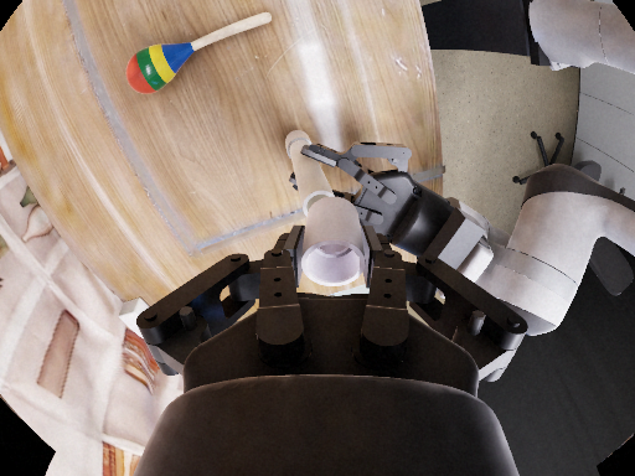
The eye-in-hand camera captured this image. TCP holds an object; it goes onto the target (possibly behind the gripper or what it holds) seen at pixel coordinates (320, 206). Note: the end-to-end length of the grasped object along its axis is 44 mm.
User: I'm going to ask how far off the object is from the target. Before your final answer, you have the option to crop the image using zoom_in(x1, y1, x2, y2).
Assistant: zoom_in(260, 130, 420, 290)
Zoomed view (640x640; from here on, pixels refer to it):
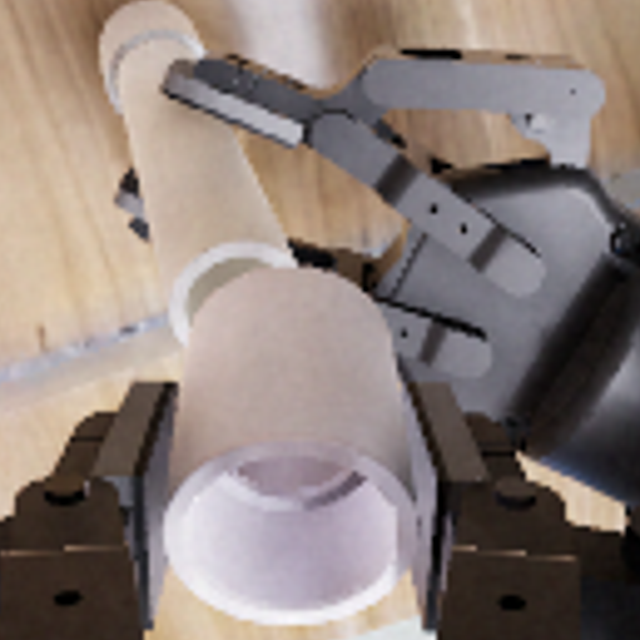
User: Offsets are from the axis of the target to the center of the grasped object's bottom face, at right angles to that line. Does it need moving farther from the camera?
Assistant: Yes.
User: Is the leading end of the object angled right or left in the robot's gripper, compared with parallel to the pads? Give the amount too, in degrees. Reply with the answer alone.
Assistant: 0.5° left
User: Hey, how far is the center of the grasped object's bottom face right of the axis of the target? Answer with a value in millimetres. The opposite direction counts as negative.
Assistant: 5.4
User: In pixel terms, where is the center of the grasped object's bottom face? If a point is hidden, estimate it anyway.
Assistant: [289, 354]
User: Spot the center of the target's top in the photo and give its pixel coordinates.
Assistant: [238, 306]
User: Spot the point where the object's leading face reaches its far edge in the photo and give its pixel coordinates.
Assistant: [315, 433]
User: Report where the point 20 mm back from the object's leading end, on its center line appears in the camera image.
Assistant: [290, 429]
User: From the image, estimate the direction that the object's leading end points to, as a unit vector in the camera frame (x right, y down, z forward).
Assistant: [0.04, -0.61, 0.79]
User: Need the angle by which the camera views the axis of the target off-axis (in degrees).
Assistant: 31.2
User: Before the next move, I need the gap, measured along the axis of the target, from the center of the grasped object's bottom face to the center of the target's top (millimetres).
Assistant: 29.3
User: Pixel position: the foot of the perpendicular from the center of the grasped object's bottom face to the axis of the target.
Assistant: [267, 392]
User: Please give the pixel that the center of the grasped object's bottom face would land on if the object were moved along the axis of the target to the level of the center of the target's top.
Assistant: [257, 271]
